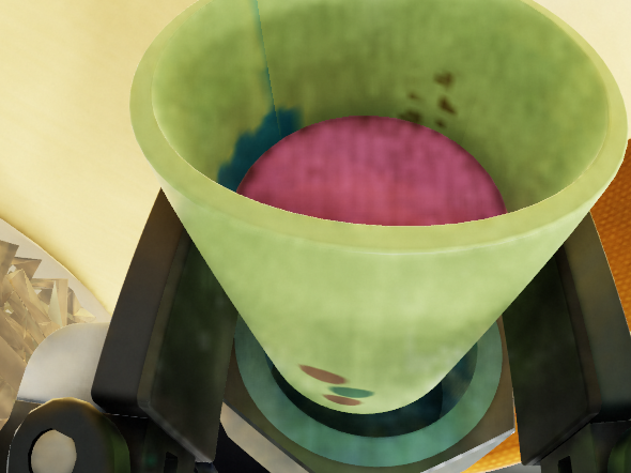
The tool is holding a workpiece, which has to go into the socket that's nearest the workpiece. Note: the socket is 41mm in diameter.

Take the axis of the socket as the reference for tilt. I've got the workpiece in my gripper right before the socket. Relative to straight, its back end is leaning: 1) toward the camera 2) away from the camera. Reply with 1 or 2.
1
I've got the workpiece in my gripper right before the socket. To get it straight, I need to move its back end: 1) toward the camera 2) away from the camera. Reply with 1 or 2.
2
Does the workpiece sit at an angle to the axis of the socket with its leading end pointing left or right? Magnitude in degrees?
4 deg right
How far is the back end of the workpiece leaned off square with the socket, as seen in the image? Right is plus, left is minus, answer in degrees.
-4°
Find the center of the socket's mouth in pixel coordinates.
(372, 331)
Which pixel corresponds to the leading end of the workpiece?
(362, 318)
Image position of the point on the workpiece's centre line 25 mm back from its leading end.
(368, 239)
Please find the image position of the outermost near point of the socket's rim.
(347, 433)
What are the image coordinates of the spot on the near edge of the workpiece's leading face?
(339, 413)
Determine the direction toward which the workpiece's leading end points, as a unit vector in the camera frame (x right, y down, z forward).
[-0.07, 0.48, 0.87]
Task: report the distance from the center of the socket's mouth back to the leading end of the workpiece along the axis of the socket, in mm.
3
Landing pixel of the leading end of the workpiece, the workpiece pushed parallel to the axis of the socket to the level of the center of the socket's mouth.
(361, 326)
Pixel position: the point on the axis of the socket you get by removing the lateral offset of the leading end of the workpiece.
(375, 324)
